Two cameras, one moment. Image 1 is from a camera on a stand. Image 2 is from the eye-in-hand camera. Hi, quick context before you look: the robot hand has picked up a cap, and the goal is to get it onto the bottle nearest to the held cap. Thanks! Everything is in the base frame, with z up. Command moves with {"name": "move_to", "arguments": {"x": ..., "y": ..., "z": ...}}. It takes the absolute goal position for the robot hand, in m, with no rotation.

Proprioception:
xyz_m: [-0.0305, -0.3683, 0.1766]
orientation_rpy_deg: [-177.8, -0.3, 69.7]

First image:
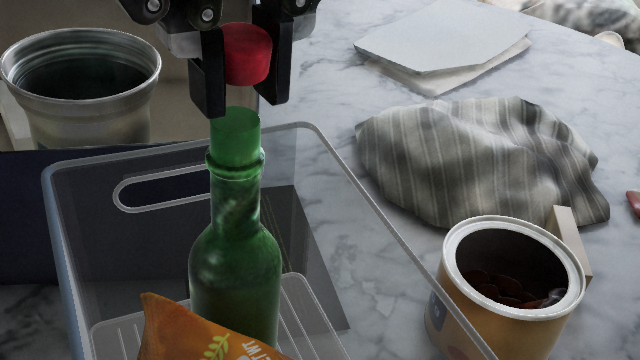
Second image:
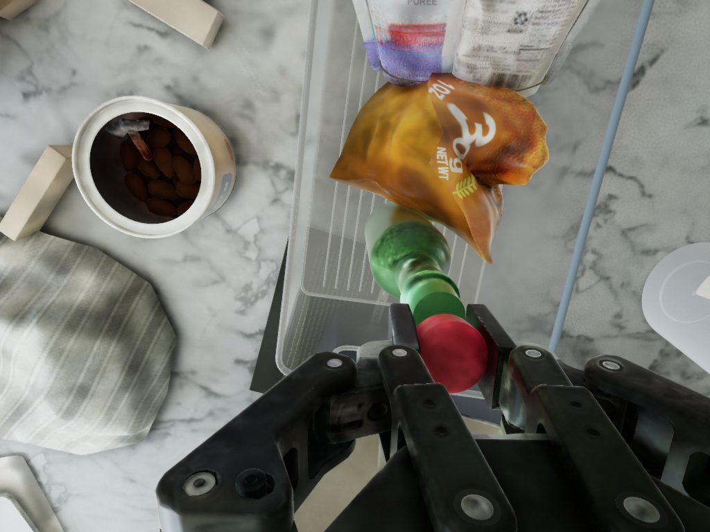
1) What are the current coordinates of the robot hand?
[-0.0305, -0.3683, 0.1766]
